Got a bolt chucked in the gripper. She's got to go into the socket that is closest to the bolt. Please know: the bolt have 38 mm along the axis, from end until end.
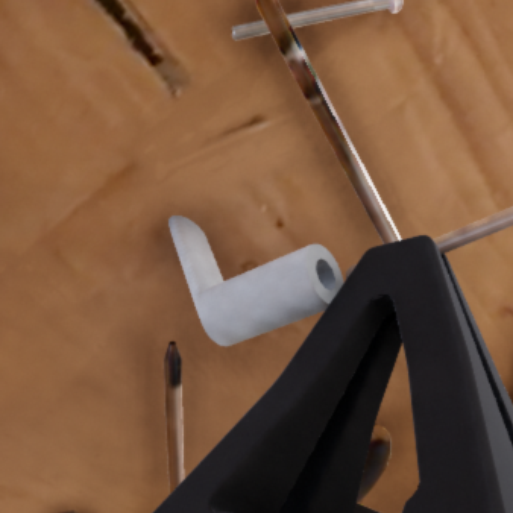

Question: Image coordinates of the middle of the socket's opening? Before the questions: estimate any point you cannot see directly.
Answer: [325, 274]

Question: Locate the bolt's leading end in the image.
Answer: [349, 282]

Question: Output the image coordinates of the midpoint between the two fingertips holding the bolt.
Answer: [406, 249]

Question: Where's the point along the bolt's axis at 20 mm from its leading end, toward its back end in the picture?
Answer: [437, 246]

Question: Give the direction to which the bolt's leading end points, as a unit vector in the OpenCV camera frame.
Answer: [-0.87, 0.39, 0.30]

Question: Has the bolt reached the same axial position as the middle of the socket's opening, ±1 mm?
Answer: yes

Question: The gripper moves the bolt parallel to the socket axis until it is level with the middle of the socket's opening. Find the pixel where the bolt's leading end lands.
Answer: [348, 282]

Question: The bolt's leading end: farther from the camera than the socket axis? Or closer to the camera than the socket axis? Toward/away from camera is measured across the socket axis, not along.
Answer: farther

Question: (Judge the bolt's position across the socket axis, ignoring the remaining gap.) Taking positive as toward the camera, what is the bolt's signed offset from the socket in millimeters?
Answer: -7.7 mm

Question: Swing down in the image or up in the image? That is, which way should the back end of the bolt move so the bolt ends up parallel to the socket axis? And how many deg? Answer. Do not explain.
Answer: 0.7° down

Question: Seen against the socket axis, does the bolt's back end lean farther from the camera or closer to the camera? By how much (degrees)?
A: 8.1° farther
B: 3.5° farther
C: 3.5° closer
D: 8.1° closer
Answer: B

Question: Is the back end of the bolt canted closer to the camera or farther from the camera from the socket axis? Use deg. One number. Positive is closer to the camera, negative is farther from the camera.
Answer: -3.5
